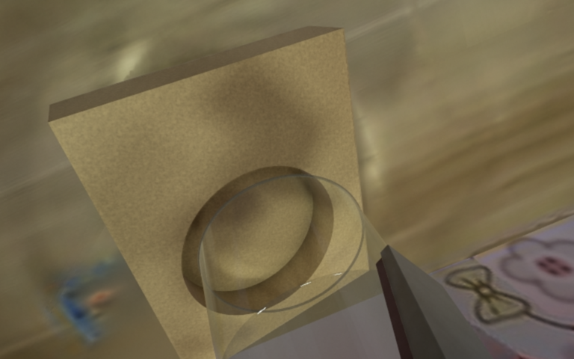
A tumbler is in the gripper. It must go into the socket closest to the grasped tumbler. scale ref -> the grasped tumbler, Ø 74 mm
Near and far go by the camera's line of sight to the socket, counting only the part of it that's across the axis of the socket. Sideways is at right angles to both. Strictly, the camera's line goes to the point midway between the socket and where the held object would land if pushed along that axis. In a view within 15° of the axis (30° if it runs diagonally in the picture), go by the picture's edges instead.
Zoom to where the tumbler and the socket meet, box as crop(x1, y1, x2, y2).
crop(60, 49, 370, 359)
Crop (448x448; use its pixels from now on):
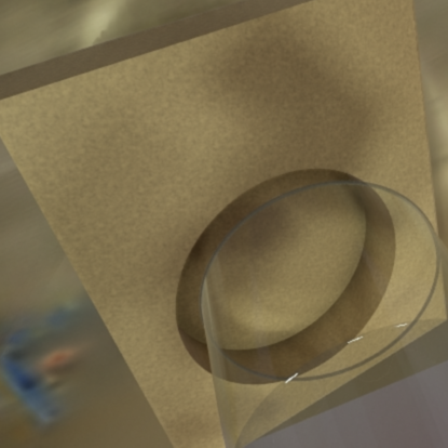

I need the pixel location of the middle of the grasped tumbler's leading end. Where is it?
(325, 289)

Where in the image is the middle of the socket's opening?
(297, 282)

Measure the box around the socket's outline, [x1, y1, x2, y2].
[176, 168, 395, 384]

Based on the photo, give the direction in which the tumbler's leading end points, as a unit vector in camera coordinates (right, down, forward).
[-0.27, -0.47, 0.84]

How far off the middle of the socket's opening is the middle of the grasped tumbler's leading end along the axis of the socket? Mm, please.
10 mm

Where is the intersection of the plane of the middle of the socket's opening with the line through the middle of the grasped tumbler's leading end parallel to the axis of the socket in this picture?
(309, 272)

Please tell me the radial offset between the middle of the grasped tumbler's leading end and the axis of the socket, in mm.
5
